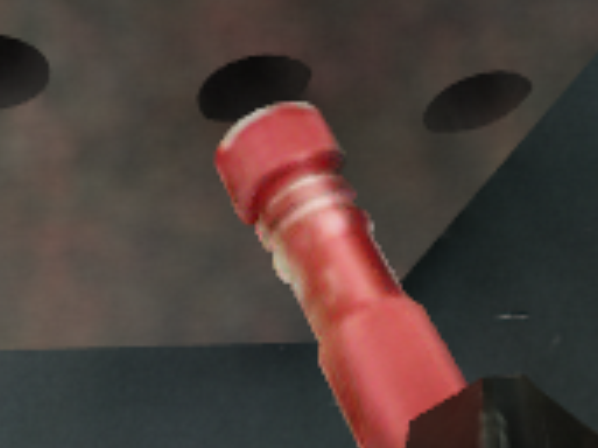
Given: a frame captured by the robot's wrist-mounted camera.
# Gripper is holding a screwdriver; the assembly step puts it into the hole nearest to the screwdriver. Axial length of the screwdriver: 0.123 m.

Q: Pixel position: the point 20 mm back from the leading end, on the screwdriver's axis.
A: (328,258)

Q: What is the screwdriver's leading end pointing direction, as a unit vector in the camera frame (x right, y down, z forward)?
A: [-0.36, -0.67, 0.65]

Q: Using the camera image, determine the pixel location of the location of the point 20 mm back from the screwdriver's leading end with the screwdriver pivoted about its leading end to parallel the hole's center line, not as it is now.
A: (291,268)

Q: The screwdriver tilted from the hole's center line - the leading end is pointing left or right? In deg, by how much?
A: 13° left

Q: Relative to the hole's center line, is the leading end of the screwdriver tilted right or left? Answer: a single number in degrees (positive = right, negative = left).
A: -13

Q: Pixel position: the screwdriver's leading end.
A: (262,132)

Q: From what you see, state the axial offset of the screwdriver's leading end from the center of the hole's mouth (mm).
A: 8

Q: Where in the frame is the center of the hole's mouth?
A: (253,89)

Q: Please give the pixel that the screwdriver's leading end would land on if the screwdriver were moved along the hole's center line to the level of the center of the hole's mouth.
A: (253,88)
